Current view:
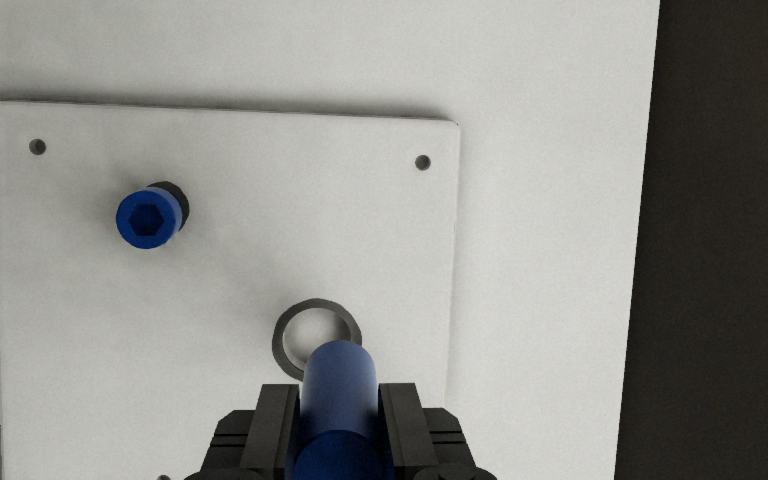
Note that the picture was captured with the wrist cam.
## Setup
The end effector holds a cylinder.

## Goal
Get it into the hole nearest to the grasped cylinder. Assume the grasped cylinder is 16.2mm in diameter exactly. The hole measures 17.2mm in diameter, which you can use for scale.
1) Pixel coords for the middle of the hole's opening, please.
(317,341)
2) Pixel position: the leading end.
(340,373)
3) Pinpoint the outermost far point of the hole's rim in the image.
(315,375)
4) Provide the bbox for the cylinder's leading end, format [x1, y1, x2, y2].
[304, 339, 375, 406]
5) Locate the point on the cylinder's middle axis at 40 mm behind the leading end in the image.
(338,451)
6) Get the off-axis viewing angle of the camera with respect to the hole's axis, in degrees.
17 degrees
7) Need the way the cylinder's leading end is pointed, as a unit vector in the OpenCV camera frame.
[-0.04, -0.20, 0.98]
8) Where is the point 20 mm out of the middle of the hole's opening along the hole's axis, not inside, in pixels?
(314,367)
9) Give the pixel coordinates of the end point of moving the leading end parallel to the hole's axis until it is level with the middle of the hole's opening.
(340,351)
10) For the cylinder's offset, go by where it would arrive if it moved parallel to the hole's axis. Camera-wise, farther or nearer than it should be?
Farther
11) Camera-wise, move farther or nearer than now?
Nearer
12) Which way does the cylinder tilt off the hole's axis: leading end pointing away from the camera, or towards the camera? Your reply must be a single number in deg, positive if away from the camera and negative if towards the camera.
-2
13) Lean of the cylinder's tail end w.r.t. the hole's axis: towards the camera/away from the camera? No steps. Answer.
Away
